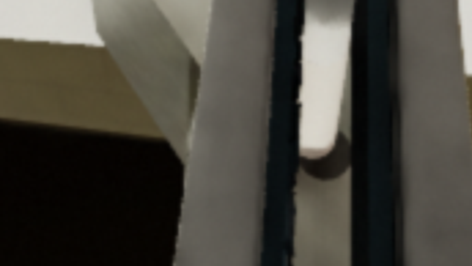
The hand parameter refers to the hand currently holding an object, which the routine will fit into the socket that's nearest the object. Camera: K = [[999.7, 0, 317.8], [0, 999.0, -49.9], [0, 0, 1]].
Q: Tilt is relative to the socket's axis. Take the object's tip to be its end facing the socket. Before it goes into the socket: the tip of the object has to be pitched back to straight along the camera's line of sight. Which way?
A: Away from the lens

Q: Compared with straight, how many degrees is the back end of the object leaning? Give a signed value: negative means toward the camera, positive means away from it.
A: +4°

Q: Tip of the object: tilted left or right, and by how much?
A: Right by 5°

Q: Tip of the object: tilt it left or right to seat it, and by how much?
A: Left by 5°

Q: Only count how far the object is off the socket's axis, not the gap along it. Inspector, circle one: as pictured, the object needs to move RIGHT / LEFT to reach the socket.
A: Right

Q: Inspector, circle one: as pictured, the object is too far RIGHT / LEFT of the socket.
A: Left
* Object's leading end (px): (312, 138)
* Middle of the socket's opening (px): (324, 152)
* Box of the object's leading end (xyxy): [289, 118, 335, 159]
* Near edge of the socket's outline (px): (316, 178)
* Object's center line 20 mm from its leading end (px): (320, 68)
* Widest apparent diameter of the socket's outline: 57 px
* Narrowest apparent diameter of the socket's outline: 53 px
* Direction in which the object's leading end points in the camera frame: [-0.06, 0.62, 0.78]
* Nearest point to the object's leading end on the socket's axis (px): (327, 143)
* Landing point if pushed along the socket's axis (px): (309, 147)
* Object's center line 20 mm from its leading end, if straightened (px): (328, 80)
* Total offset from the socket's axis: 2 mm
